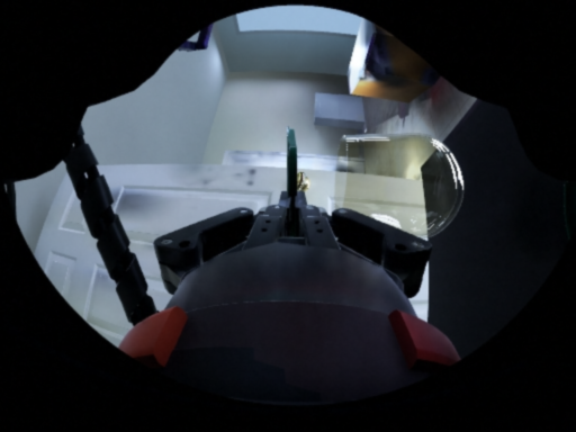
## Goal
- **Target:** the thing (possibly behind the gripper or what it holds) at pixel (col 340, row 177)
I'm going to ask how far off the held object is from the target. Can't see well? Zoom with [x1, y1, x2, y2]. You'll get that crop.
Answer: [250, 80, 410, 240]
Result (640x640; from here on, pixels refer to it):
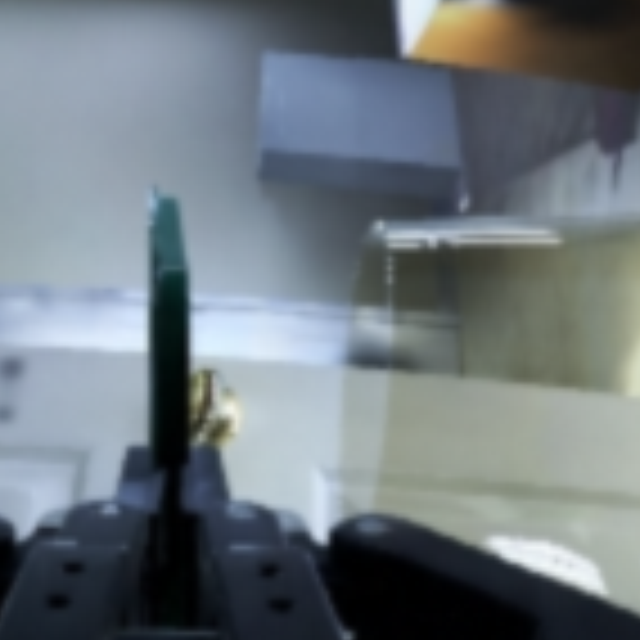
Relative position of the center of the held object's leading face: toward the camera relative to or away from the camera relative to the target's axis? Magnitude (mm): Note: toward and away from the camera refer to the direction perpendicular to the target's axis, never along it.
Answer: Unclear from this view: somewhere between 15.0 mm toward and 13.0 mm away. I'd look again from closer, or from another side.
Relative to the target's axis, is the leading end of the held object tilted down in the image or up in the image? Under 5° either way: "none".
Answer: none
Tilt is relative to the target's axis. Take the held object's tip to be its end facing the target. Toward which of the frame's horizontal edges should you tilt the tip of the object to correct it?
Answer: Toward the bottom edge
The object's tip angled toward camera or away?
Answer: away
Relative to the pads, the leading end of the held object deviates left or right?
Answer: right
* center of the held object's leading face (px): (180, 421)
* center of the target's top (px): (361, 389)
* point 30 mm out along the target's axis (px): (217, 378)
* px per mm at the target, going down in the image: 4.8
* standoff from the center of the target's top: 37.2 mm
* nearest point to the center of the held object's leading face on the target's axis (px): (182, 376)
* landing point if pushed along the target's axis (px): (354, 434)
